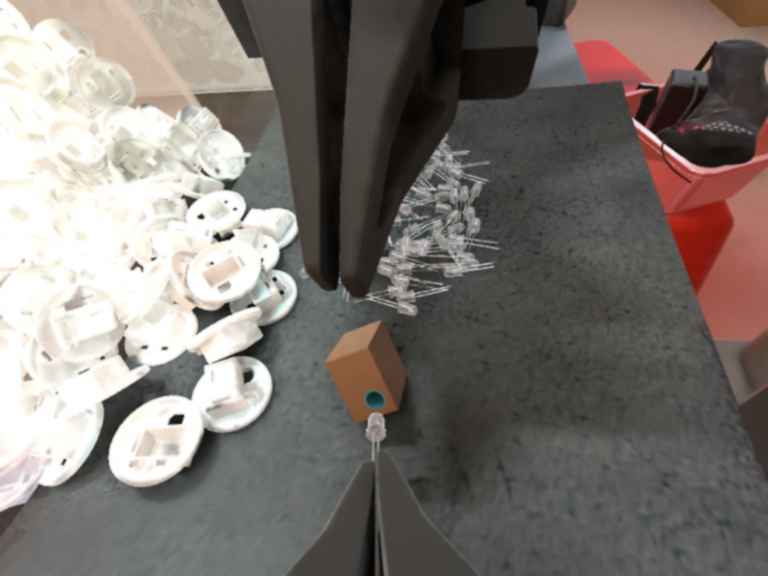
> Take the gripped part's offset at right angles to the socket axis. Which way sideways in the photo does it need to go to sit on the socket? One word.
left

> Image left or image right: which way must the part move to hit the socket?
Image left

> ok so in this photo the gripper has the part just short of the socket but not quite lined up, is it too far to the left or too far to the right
too far to the right

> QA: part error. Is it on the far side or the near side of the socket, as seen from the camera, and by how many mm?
Near side, 4 mm

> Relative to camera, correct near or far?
Far

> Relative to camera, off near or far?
Near

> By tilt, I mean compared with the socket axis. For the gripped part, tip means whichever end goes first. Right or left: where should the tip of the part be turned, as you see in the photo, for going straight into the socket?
right

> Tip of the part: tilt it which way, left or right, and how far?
9° to the right
